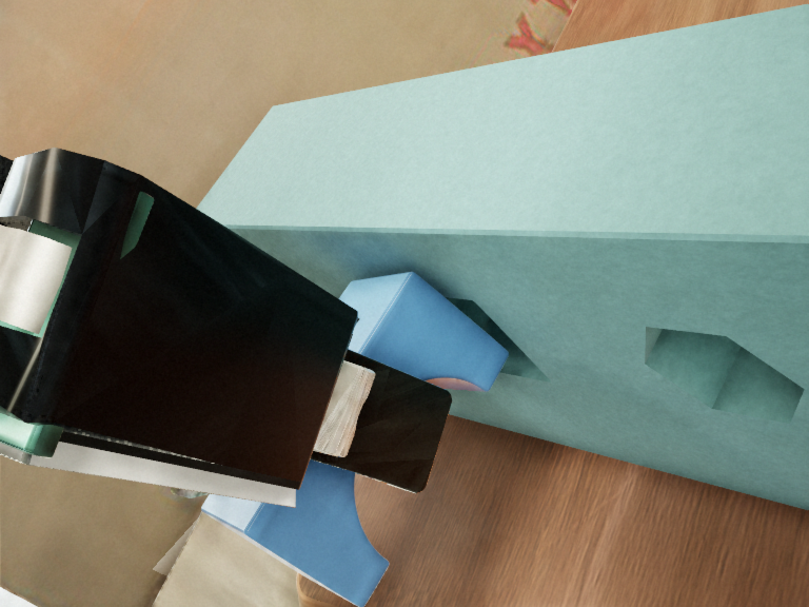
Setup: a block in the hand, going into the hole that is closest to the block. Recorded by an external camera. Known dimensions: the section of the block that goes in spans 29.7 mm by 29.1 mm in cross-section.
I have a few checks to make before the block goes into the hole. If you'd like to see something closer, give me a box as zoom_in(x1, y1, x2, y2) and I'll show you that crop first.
zoom_in(190, 110, 670, 590)
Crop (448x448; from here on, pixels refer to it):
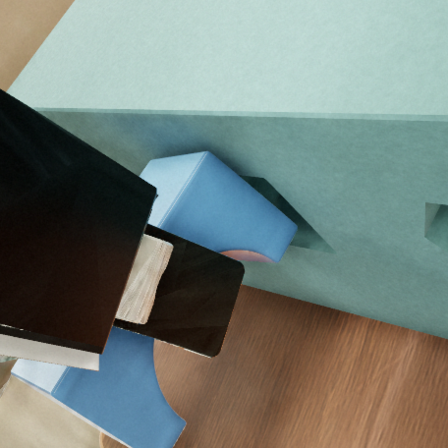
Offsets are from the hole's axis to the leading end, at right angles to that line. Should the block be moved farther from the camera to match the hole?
Yes
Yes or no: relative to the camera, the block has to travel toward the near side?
No
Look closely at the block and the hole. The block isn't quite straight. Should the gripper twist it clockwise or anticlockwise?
clockwise
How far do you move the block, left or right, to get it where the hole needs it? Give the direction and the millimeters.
9.8 mm right
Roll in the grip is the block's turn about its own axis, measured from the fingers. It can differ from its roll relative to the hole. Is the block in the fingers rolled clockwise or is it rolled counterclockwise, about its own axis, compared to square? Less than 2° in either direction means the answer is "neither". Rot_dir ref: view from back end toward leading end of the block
counterclockwise
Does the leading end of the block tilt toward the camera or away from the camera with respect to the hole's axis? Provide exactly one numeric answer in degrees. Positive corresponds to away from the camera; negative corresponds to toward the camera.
0.3
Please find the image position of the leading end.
(222, 191)
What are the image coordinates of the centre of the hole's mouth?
(258, 210)
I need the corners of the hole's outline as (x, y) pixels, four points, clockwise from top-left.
(182, 168), (265, 177), (338, 254), (253, 238)
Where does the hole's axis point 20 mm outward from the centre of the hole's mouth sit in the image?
(217, 281)
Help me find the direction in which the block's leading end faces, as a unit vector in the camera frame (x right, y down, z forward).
[0.50, -0.80, 0.32]
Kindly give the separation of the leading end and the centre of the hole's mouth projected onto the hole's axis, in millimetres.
1.4 mm
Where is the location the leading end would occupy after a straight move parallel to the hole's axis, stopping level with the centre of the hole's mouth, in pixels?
(225, 186)
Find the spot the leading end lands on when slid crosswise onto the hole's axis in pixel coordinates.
(256, 215)
